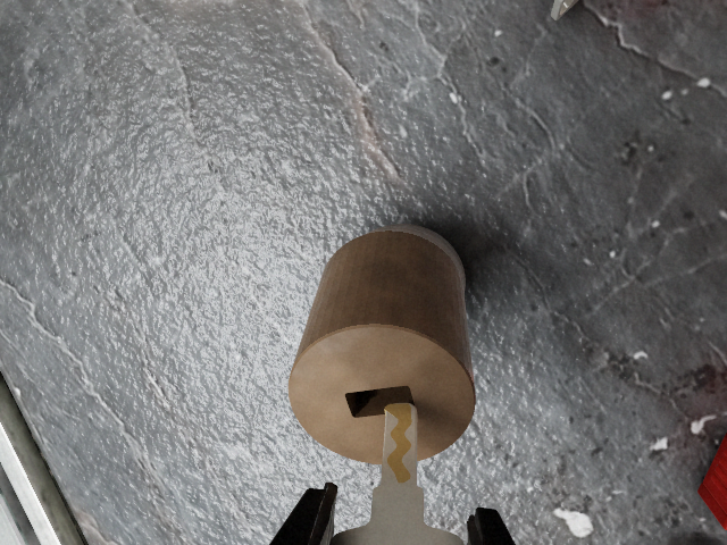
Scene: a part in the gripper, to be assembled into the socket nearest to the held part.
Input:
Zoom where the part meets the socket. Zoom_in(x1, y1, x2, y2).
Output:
zoom_in(290, 350, 470, 530)
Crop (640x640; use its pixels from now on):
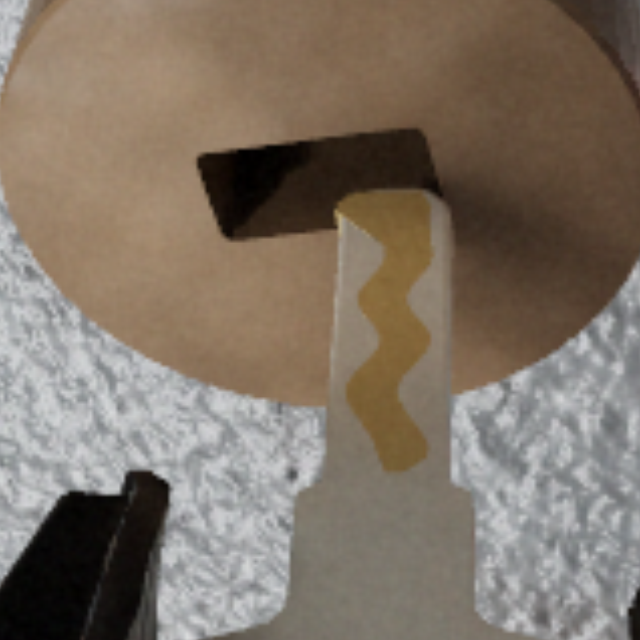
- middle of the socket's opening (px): (320, 185)
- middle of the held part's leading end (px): (394, 199)
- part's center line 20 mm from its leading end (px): (382, 457)
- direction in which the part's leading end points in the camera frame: [0.09, -0.50, 0.86]
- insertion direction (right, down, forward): [0.10, -0.51, 0.86]
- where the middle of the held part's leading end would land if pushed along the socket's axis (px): (394, 188)
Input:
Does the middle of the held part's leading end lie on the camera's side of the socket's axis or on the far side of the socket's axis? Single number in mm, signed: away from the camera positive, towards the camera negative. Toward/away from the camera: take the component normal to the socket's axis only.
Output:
-0.3
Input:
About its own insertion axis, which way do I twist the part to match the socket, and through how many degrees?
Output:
Counterclockwise, through 8 degrees.
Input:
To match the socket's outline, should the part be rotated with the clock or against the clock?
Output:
against
